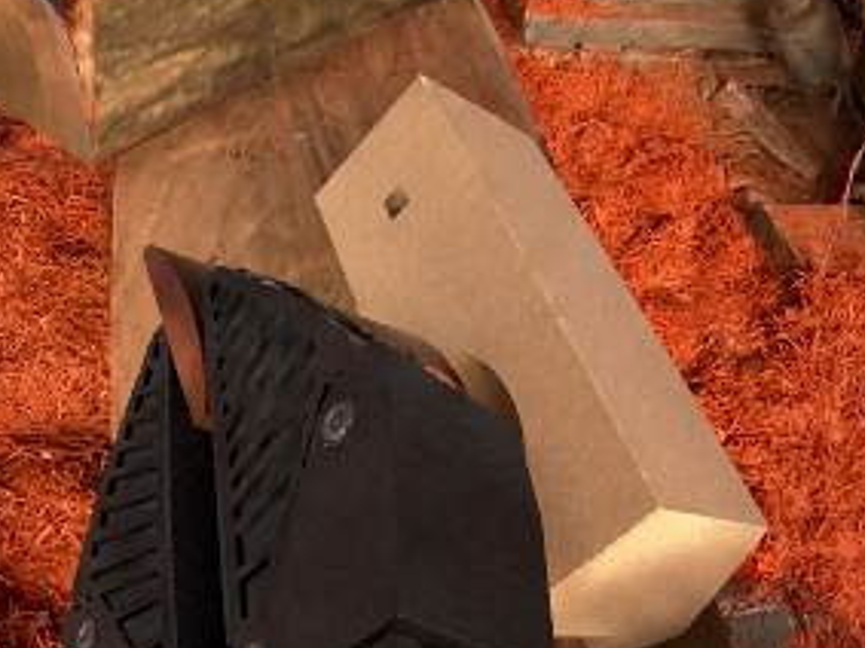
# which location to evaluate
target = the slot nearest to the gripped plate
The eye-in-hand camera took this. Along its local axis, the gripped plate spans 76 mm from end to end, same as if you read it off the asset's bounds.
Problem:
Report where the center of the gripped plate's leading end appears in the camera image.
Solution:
(454, 396)
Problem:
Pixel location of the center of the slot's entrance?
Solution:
(495, 411)
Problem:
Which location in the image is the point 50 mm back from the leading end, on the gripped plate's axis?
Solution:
(288, 350)
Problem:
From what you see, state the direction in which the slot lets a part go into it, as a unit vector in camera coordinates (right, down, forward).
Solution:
[0.70, 0.22, 0.68]
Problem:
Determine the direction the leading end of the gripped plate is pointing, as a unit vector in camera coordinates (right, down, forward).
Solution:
[0.59, 0.19, 0.78]
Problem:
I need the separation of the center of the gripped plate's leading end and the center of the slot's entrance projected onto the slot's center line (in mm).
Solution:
11 mm
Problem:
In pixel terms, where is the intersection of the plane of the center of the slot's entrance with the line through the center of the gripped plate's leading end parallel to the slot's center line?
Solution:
(490, 405)
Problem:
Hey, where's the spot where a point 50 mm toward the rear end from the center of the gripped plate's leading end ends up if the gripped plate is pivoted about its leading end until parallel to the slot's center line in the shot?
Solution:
(261, 342)
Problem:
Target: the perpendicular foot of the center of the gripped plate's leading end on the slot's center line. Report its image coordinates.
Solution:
(459, 401)
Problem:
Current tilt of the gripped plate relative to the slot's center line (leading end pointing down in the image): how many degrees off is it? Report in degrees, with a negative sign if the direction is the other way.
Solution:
0
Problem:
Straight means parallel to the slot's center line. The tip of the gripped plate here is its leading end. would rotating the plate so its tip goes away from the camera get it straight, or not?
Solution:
no
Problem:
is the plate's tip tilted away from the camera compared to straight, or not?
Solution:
yes
